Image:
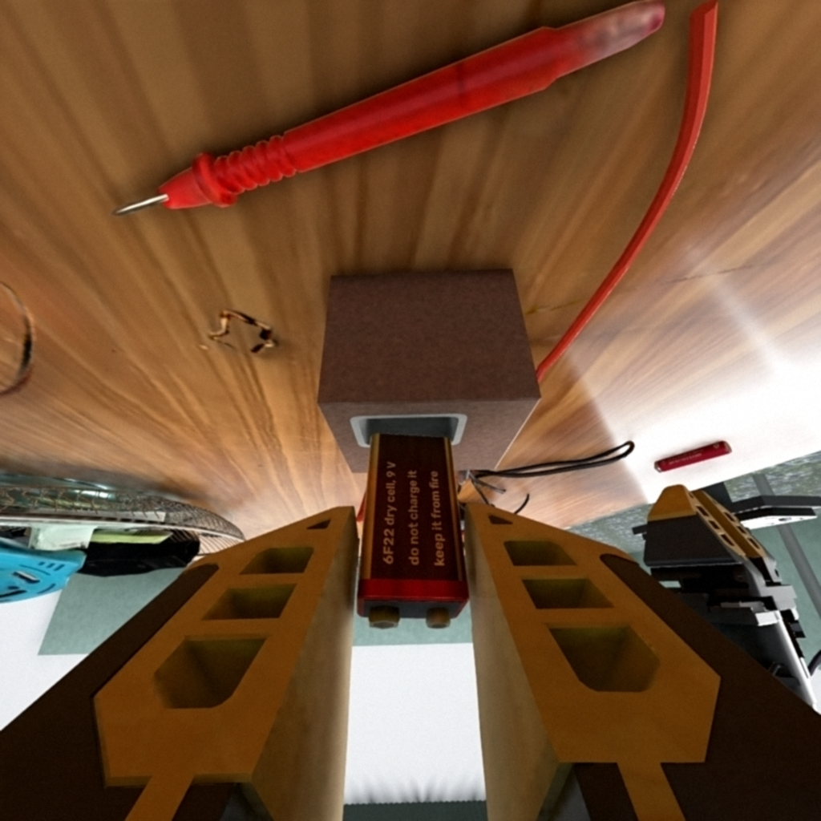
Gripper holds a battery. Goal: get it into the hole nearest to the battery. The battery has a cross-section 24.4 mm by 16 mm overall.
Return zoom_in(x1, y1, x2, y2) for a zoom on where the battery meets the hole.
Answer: zoom_in(220, 300, 590, 670)
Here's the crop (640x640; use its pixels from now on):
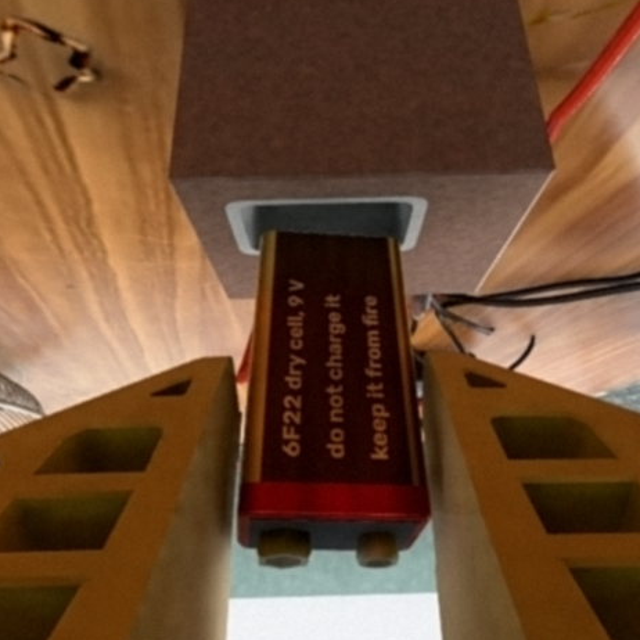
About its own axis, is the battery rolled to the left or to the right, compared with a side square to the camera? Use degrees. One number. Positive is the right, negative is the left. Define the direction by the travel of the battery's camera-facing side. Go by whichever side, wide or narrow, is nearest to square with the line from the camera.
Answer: 6
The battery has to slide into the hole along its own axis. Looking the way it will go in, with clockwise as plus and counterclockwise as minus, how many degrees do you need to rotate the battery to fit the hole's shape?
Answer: -6°
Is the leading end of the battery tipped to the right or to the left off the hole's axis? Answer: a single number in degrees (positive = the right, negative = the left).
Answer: 1
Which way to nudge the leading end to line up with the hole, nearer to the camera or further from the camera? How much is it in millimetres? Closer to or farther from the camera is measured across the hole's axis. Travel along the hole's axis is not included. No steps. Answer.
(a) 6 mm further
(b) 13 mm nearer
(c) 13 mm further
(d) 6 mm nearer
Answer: d
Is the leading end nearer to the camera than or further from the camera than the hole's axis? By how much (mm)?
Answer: further, 6 mm
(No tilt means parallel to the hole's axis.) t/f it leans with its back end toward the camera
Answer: true
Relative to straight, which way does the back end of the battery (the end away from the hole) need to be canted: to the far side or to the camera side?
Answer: Far side
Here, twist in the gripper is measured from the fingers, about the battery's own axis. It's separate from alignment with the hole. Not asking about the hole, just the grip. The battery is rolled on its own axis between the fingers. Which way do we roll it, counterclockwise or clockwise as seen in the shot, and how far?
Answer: Counterclockwise, 7°
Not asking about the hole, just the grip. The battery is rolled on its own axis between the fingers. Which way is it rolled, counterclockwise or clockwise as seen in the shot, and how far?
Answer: Clockwise, 7°
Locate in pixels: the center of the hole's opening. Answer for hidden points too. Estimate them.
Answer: (327, 228)
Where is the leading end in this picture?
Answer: (327, 259)
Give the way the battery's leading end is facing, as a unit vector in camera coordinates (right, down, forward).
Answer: [-0.01, -0.72, 0.70]
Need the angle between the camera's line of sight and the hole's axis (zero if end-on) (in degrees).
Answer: 66 deg
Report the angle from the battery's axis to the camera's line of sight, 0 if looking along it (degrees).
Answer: 52 deg
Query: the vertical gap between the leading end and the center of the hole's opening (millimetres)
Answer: 3 mm
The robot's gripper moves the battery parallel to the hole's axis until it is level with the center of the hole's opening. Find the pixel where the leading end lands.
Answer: (327, 242)
